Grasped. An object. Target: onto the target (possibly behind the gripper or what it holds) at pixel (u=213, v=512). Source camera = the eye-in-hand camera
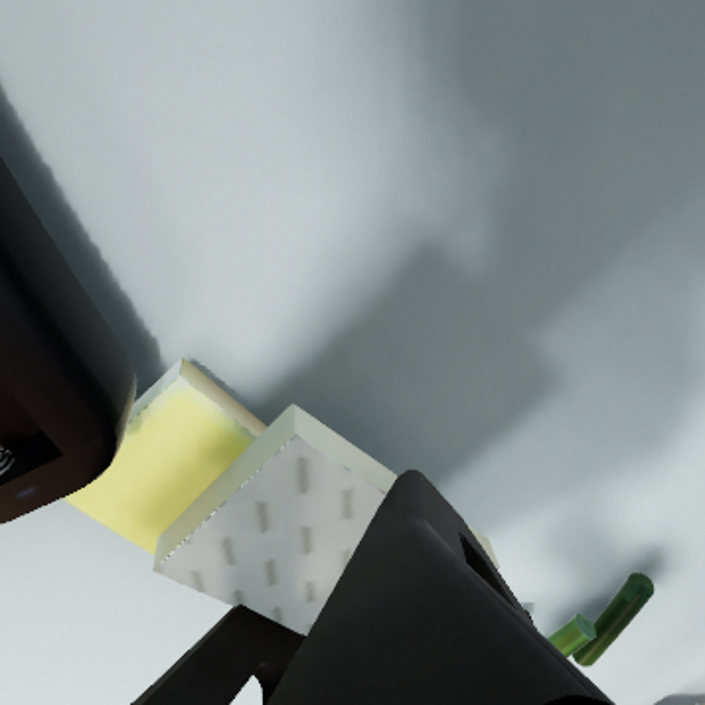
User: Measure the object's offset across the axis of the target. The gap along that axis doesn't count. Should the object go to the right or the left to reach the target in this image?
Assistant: The left
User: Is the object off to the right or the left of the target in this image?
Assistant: The right
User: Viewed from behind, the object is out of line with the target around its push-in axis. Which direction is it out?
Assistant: Counterclockwise
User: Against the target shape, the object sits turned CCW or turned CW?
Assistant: CCW
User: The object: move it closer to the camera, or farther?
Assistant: Farther
